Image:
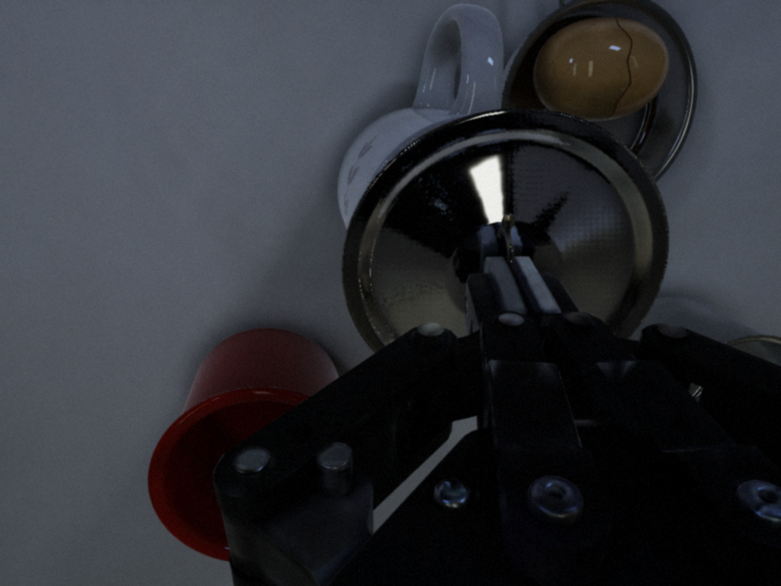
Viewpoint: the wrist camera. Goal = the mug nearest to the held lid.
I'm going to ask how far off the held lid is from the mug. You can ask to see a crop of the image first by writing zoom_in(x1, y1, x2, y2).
zoom_in(320, 90, 740, 510)
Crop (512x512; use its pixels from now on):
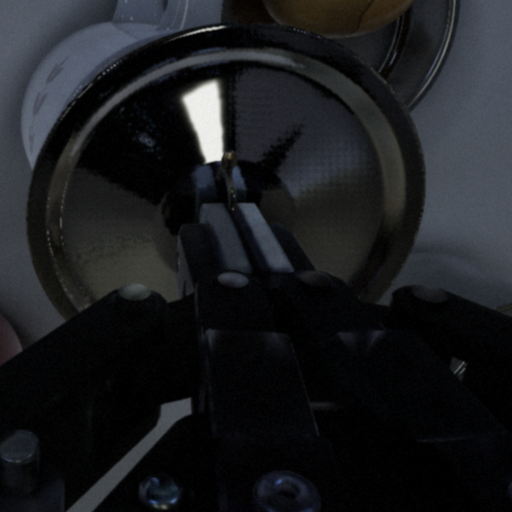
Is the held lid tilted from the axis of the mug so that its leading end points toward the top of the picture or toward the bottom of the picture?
Up
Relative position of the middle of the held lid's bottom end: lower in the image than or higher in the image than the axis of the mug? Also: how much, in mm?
Lower, 3.8 mm
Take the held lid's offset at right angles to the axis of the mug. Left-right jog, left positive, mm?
1.9 mm
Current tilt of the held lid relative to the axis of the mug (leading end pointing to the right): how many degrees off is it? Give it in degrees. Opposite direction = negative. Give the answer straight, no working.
9
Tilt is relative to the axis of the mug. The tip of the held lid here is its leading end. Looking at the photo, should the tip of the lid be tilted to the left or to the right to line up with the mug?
To the left.
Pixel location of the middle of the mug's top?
[182, 177]
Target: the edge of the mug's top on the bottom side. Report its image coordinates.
[175, 303]
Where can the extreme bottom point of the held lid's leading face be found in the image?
[206, 348]
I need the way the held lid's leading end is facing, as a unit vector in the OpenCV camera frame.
[0.01, -0.50, 0.87]
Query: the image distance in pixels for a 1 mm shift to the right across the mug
3.3
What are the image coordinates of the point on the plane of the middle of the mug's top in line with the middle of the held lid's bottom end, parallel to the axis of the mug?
[188, 189]
